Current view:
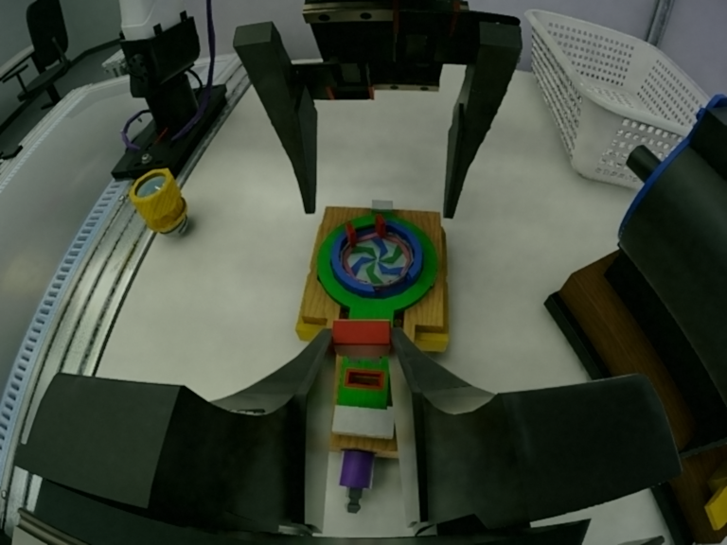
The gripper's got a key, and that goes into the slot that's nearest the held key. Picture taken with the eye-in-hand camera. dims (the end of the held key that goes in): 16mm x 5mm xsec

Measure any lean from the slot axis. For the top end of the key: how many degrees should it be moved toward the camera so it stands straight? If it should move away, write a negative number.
-9°

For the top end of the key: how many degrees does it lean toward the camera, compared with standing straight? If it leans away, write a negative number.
+9°

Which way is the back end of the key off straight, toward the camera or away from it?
Toward the camera, by 9°.

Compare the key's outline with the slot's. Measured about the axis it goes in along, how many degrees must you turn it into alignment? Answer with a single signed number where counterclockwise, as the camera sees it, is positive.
-5 degrees

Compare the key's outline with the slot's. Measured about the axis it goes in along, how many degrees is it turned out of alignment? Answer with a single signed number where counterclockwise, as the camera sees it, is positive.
+5 degrees

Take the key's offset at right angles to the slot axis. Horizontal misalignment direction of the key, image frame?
right

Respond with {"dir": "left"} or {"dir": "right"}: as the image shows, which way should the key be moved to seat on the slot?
{"dir": "left"}

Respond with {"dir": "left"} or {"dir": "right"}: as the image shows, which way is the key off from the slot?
{"dir": "right"}
